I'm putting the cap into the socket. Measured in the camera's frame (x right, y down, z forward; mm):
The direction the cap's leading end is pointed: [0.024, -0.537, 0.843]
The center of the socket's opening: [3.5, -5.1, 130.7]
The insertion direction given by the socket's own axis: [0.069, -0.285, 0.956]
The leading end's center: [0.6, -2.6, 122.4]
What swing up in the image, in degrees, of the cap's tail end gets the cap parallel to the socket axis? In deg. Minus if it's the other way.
15.9
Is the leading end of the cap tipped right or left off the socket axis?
Left
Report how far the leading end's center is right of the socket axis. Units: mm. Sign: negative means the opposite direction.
-2.3
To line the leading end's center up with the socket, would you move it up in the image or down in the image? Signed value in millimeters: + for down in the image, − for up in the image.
0.0
